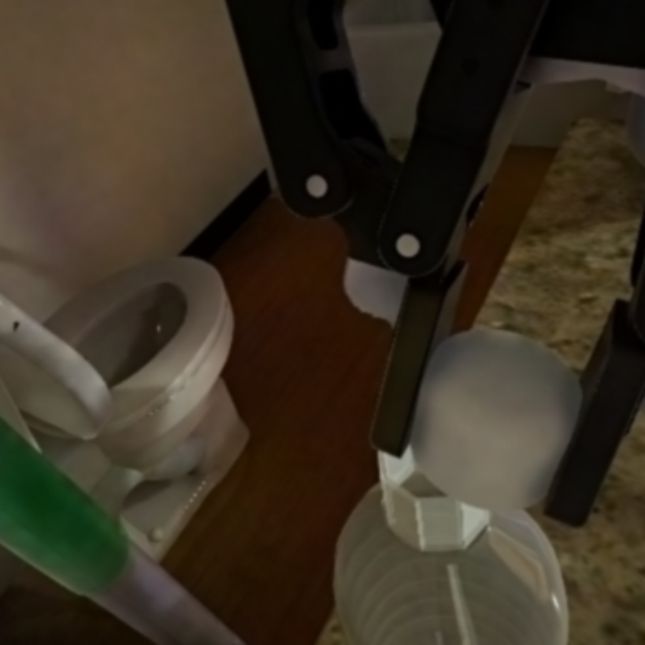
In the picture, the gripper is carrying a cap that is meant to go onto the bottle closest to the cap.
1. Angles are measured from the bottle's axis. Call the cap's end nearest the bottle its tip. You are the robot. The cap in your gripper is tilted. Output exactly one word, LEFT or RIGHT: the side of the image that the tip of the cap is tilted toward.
LEFT
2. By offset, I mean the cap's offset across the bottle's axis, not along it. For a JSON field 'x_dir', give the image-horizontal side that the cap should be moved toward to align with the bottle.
left
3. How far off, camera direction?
0.9 mm too close to the camera.
